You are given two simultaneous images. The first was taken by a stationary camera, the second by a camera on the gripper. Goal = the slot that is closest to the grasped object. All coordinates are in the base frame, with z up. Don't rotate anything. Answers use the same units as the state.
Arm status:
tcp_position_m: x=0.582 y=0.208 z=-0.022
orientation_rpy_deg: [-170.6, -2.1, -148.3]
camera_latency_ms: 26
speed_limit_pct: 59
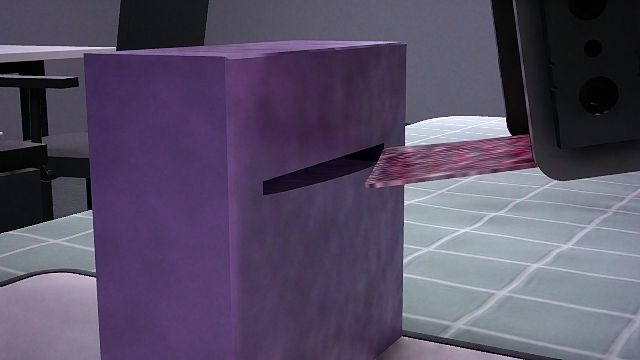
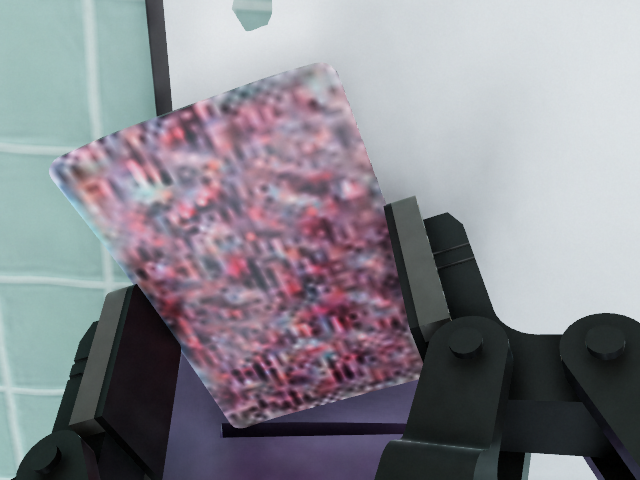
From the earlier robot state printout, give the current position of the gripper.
x=0.582 y=0.208 z=-0.022
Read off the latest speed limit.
59%
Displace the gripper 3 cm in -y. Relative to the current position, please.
x=0.000 y=-0.030 z=0.000
